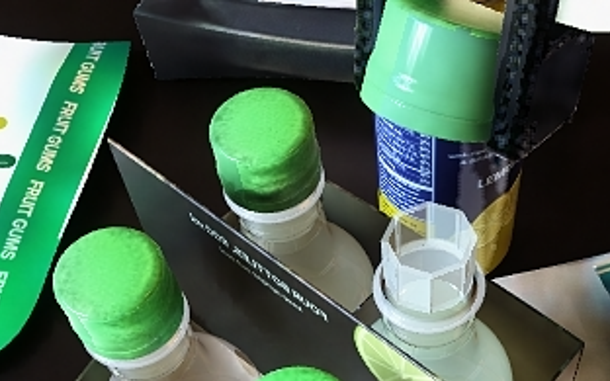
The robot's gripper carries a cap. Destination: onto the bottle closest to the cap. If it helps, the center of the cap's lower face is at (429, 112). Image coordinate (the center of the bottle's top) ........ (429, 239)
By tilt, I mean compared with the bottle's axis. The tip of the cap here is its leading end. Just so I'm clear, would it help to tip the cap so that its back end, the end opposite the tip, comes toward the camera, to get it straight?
Yes

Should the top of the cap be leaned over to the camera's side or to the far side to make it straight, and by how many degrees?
To the camera's side, 28 degrees.

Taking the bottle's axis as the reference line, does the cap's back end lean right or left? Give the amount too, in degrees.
Right, 17°
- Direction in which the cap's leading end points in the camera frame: [-0.23, 0.78, 0.58]
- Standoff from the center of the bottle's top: 36 mm
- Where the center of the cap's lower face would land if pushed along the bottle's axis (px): (428, 237)
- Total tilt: 32°
